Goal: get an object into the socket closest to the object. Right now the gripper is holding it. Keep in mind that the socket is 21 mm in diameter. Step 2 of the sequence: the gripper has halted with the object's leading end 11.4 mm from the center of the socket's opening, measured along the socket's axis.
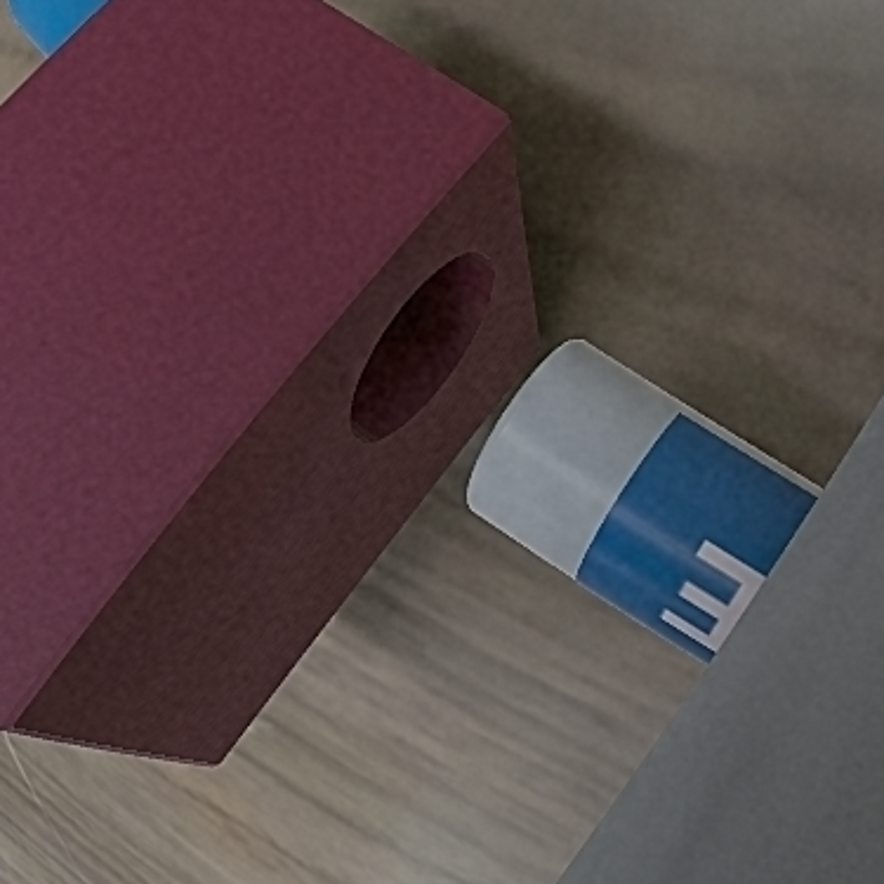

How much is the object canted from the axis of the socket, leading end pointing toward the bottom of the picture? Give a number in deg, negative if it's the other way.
+1

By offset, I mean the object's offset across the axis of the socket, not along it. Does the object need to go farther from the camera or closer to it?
Closer to the camera, by 1.5 mm.
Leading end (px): [523, 422]
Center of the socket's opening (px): [424, 348]
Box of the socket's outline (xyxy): [350, 251, 493, 442]
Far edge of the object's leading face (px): [540, 434]
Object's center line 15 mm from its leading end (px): [662, 512]
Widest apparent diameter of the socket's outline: 225 px
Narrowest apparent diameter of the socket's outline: 79 px
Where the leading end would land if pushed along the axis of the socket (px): [427, 355]
